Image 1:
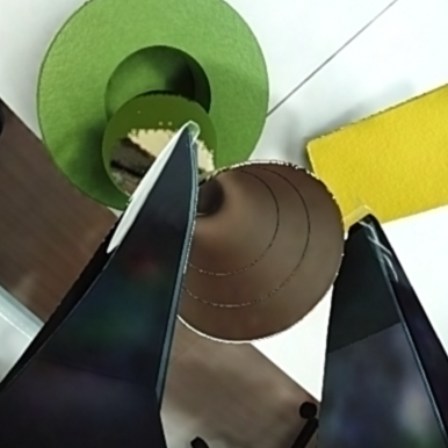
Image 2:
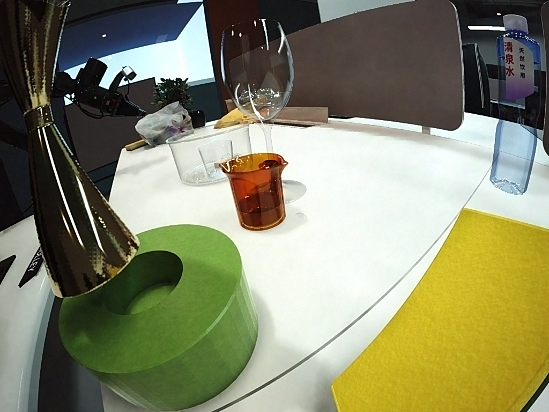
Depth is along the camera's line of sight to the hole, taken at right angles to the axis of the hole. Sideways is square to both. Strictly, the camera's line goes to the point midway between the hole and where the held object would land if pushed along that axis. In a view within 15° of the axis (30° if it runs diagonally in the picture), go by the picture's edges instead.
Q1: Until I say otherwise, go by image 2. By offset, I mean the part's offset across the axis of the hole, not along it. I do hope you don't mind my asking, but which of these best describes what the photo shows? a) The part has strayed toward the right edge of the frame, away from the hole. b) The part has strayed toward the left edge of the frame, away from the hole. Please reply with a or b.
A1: b
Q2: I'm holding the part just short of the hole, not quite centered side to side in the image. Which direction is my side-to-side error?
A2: Leftward.
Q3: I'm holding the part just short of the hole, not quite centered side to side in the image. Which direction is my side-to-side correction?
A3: Rightward.
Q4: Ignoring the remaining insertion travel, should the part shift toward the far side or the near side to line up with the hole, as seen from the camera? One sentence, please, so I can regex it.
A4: It should shift toward the far side.
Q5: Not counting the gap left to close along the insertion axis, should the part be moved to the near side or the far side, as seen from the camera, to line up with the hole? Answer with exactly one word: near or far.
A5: far
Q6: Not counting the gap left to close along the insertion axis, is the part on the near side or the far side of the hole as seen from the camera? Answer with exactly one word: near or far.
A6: near
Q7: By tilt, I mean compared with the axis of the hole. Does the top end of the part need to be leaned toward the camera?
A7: Yes
